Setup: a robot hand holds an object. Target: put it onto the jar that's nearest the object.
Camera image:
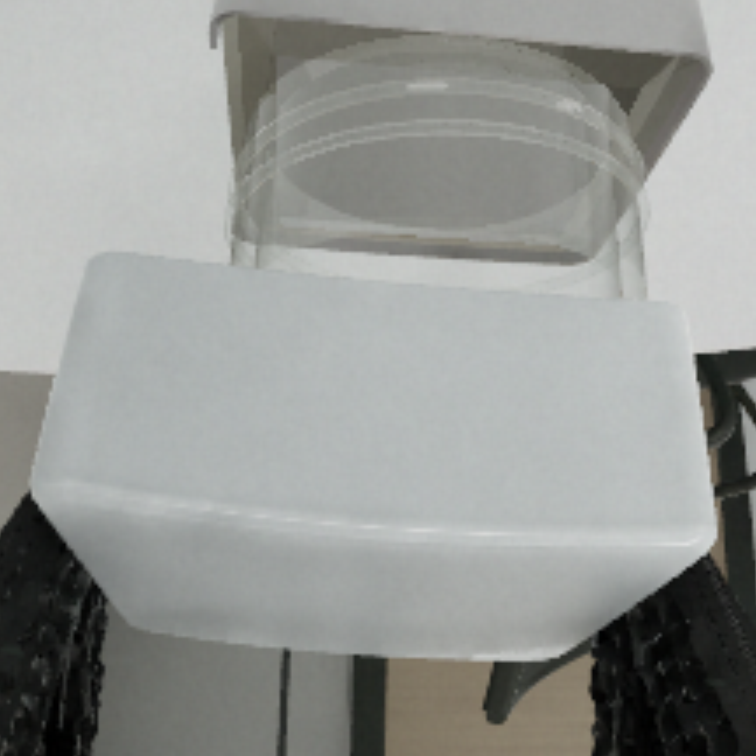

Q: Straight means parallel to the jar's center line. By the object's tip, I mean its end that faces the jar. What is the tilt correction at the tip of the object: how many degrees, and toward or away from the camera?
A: 9° toward the camera
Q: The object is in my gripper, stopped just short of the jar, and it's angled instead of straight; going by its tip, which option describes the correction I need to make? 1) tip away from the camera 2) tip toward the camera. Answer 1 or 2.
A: 2
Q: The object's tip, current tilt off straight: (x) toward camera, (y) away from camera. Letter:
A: y
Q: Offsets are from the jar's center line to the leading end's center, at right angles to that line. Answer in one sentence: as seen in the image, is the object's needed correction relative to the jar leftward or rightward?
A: Its needed correction is rightward.
